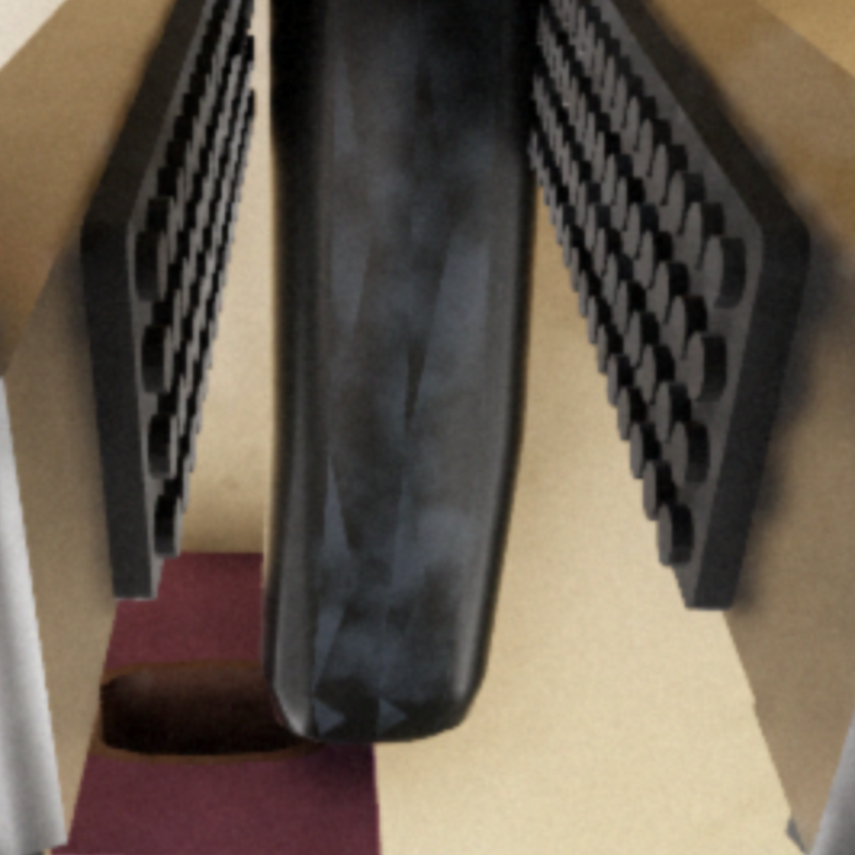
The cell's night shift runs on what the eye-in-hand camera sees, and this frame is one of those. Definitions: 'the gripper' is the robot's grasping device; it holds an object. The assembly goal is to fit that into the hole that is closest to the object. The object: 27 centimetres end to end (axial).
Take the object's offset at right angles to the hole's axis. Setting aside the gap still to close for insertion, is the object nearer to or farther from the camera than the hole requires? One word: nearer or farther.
nearer
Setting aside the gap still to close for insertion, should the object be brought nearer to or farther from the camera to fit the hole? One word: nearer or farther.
farther
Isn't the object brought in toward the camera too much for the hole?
Yes
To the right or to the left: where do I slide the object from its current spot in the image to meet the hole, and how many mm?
To the left, 20 mm
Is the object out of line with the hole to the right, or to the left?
right
